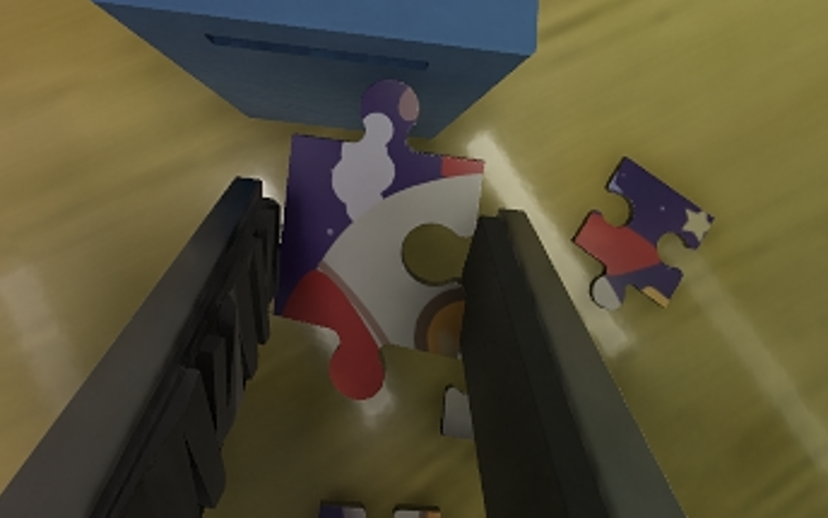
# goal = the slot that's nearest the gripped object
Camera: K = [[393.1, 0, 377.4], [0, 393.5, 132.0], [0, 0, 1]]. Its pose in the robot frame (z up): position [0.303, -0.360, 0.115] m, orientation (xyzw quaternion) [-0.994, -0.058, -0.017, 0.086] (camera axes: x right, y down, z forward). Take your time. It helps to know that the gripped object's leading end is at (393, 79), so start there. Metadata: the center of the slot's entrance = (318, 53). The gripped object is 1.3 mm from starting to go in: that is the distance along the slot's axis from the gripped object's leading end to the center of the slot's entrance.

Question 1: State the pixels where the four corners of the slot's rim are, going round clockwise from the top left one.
(203, 33), (430, 61), (425, 70), (213, 44)

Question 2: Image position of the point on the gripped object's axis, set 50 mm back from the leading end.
(355, 387)

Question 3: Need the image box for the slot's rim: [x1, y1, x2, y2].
[203, 33, 430, 70]

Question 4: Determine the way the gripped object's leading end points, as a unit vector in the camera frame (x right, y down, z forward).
[0.12, -0.99, -0.07]

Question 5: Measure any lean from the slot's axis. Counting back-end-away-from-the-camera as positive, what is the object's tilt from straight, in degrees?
14 degrees

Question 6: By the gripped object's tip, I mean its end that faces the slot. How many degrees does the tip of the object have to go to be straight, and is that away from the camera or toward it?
14°, away from the camera

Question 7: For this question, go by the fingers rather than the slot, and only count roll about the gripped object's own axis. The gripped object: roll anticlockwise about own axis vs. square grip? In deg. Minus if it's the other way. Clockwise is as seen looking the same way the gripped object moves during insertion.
12

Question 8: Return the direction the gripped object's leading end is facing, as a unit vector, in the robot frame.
[0.00, 0.97, 0.24]

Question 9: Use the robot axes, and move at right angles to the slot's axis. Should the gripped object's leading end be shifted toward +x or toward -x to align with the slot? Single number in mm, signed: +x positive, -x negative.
-11.3

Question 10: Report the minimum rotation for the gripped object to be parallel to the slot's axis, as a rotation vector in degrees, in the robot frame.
[-14, 0, 0]

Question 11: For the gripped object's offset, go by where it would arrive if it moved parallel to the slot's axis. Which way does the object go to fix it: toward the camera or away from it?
Toward the camera, 3.2 mm.

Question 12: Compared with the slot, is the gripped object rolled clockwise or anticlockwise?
anticlockwise

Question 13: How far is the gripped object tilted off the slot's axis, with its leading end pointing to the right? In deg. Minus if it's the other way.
0
